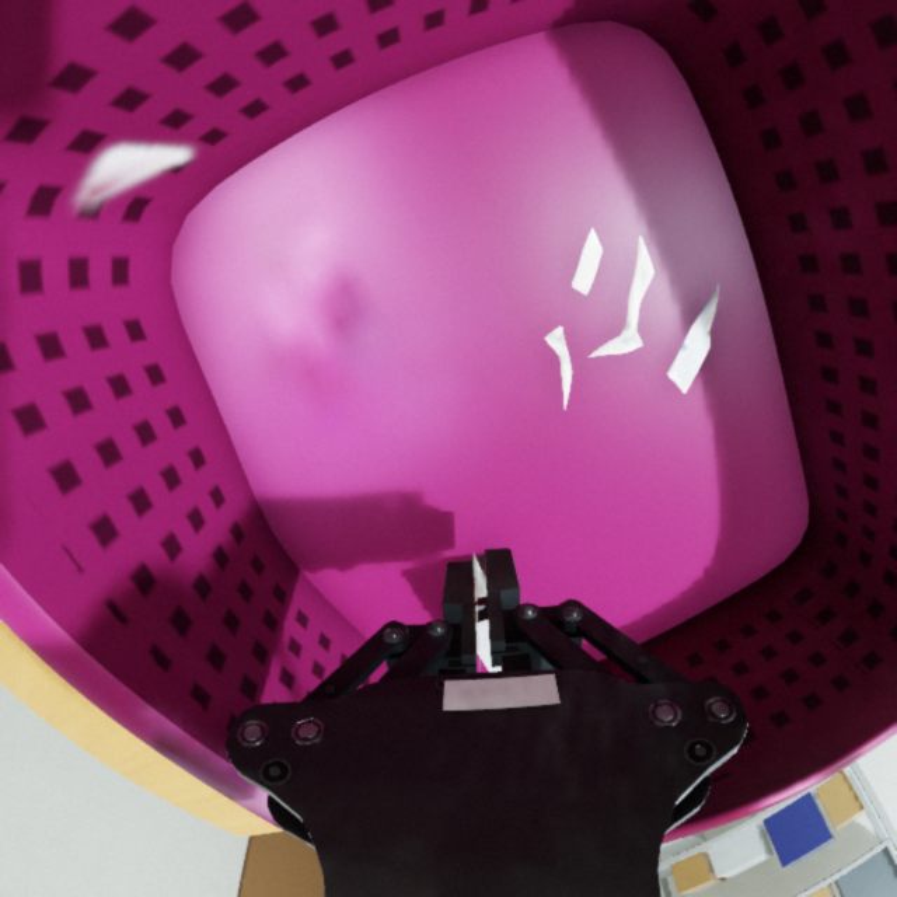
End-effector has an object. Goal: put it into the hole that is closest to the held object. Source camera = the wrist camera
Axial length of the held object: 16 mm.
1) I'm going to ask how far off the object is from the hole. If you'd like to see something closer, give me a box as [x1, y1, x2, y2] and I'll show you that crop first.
[420, 510, 570, 660]
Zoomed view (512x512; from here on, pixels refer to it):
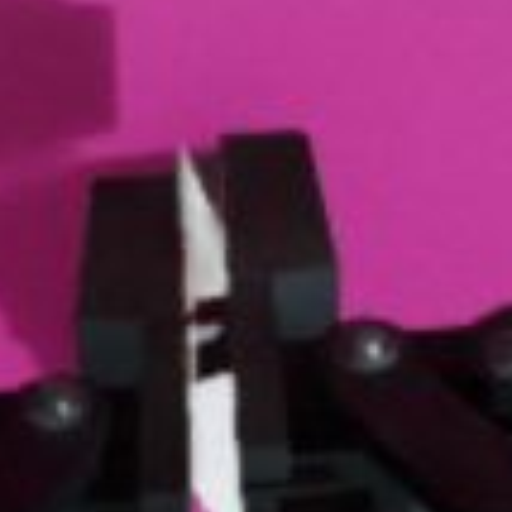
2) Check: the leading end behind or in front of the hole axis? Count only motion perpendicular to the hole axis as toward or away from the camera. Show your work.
Leading end at (208, 297), hole at (195, 335)
Gap along the axis ≈ 5.1 mm
Pushed straight in, it lands at (230, 336)
Its miss has a component of 17.0 px toward the viewer
Scale that way ≈ 7.58 px/mm
Offset = 17.0 / 7.58 = 2.2 mm
Answer: In front
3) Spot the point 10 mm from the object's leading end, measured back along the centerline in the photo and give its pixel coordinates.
(192, 202)
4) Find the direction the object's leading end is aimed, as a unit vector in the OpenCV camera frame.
[0.17, 0.93, 0.32]
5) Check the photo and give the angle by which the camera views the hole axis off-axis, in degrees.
48
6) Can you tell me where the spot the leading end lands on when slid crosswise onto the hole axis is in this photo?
(173, 297)
